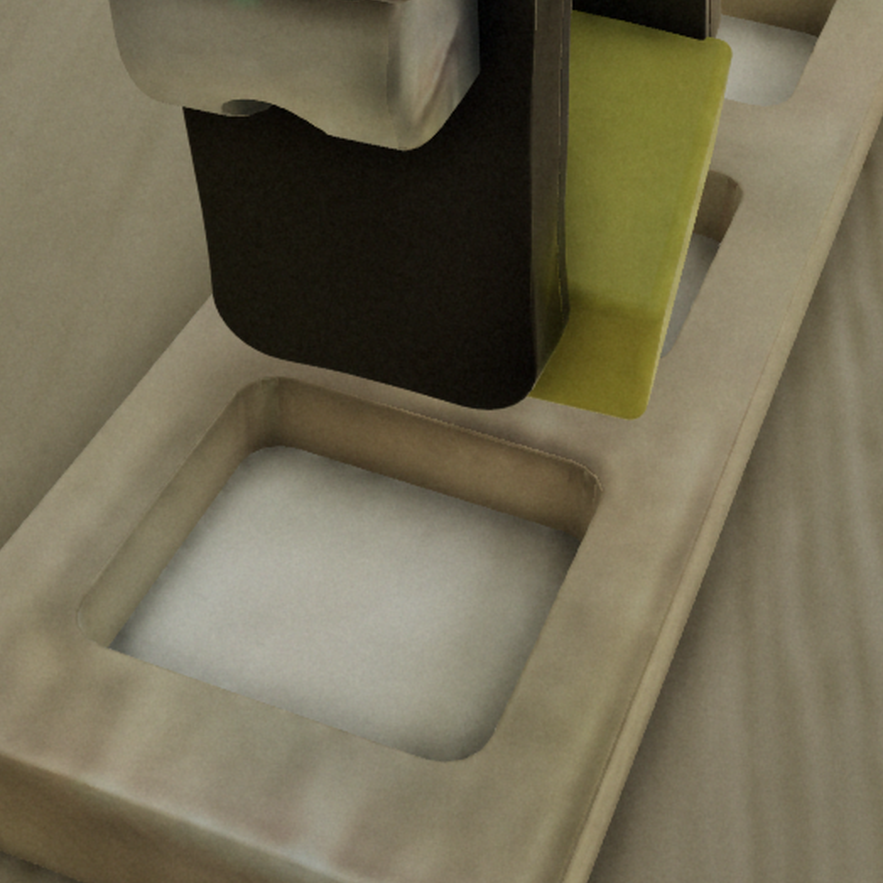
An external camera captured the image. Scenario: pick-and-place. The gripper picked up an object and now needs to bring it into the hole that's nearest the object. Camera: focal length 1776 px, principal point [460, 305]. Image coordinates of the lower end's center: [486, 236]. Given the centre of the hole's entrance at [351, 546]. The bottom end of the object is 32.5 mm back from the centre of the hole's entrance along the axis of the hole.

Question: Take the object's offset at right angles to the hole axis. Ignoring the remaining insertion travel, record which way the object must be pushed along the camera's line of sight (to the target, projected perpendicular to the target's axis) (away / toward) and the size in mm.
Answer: Toward, 1.2 mm
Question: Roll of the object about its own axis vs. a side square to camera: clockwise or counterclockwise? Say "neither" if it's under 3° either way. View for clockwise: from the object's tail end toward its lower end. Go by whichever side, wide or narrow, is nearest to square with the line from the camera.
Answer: Clockwise
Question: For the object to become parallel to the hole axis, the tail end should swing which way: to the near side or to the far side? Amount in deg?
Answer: 5° to the far side
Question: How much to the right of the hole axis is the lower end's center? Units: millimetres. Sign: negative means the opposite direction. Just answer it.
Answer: 9.9
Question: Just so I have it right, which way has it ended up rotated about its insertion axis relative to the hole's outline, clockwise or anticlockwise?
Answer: Anticlockwise
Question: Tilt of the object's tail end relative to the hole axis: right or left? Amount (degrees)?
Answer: 1° right
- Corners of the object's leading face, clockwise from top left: [359, 77], [713, 150], [641, 431], [224, 334]
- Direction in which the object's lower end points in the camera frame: [-0.06, 0.73, 0.69]
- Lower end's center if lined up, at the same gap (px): [351, 241]
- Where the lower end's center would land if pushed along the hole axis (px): [467, 539]
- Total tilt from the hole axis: 5°
